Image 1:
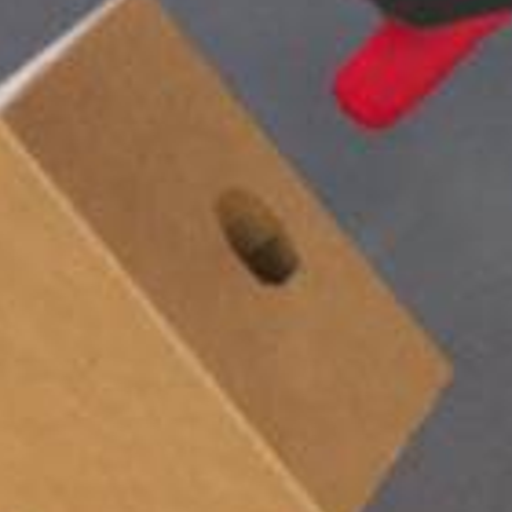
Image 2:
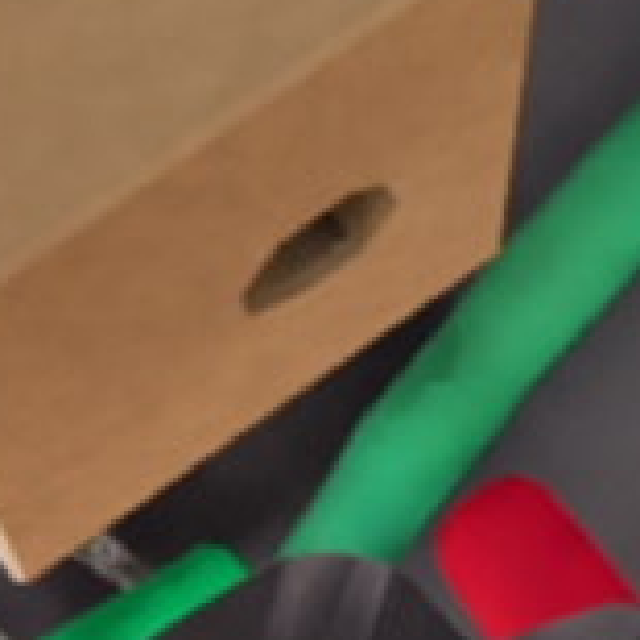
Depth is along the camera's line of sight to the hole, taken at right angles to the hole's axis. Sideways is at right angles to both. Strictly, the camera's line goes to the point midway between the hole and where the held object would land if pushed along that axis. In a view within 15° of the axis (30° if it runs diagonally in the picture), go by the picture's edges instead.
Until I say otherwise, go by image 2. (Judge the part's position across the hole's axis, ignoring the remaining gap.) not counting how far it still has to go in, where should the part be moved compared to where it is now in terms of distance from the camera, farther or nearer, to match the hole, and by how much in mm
farther, 4 mm
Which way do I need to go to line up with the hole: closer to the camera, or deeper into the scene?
Deeper into the scene.
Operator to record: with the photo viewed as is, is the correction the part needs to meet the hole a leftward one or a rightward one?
Rightward
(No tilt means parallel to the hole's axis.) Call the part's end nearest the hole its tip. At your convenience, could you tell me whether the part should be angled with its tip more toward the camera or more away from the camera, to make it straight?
Toward
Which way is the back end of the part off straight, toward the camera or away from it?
Toward the camera, by 6°.
